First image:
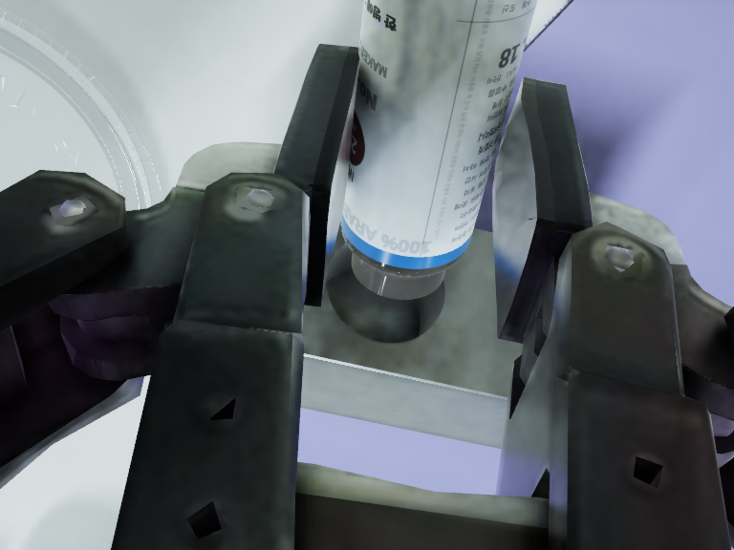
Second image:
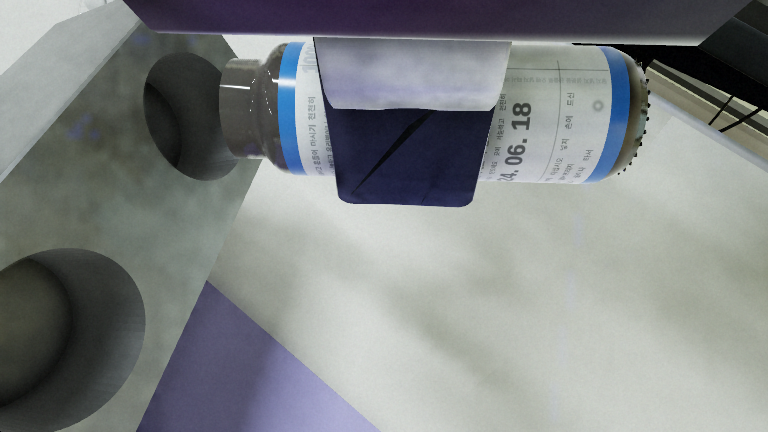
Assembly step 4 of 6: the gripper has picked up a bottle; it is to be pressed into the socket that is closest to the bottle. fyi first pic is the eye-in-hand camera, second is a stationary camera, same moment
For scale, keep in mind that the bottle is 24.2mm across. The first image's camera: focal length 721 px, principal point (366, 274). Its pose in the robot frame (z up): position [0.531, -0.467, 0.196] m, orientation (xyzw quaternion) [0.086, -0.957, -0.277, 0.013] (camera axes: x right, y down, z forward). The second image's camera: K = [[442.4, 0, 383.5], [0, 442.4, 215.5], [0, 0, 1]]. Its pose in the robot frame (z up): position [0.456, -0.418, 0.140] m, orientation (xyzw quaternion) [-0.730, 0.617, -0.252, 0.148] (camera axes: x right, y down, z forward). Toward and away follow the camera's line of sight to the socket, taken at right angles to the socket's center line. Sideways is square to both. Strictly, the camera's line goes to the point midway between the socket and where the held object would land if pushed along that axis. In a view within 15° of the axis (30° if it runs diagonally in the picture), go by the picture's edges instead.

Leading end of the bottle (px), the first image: (398, 265)
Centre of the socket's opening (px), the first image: (386, 285)
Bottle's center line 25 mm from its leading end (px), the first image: (418, 160)
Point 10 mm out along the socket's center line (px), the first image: (398, 265)
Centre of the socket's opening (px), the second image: (200, 117)
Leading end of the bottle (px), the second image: (239, 109)
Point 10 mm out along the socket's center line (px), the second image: (239, 109)
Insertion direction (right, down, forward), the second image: [-0.91, 0.06, 0.41]
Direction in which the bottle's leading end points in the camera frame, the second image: [-1.00, -0.03, 0.05]
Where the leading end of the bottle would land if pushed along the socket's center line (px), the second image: (200, 117)
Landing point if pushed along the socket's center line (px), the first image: (386, 285)

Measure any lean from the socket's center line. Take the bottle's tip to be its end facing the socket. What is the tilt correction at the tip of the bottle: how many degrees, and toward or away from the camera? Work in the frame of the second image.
18° away from the camera

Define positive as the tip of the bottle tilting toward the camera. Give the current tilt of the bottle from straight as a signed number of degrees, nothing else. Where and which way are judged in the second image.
18

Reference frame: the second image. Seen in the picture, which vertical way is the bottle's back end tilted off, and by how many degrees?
Down, 12°

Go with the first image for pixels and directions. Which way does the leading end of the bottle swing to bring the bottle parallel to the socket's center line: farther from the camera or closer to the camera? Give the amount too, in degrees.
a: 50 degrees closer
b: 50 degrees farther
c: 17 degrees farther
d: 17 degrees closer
c

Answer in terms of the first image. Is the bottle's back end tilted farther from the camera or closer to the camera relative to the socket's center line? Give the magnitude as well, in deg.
17 degrees farther
